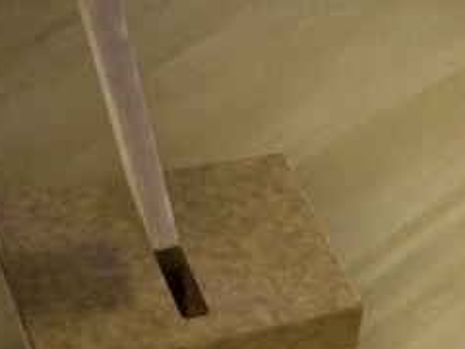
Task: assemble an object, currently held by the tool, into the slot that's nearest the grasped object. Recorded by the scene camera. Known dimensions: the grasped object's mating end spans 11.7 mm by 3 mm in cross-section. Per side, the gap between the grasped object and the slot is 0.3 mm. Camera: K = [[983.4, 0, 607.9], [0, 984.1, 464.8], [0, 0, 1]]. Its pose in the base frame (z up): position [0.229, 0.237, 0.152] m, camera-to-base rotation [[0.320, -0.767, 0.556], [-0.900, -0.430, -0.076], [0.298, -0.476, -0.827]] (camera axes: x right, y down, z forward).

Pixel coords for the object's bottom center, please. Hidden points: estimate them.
[156, 222]
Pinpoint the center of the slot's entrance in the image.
[181, 281]
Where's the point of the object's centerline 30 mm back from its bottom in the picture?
[105, 27]
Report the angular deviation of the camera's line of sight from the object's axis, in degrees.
41 degrees
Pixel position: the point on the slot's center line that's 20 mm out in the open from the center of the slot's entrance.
[170, 175]
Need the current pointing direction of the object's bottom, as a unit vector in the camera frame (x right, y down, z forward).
[-0.22, 0.45, 0.86]
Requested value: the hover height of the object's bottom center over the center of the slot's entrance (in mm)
9.1 mm
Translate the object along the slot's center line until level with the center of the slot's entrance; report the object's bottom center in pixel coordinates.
[161, 268]
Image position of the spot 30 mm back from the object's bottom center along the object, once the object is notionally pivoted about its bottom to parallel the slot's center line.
[132, 24]
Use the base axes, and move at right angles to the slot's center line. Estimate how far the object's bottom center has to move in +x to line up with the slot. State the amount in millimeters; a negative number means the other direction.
-0.6
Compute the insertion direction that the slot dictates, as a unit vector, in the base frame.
[0.00, 0.00, -1.00]
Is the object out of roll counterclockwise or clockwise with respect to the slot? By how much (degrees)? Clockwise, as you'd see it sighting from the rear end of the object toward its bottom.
Clockwise, 1 degree
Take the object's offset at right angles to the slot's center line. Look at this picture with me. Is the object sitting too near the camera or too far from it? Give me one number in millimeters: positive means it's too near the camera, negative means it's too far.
-2.4 mm
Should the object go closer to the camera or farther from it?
Closer
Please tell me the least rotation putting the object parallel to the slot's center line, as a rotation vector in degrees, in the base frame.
[3, 4, 0]
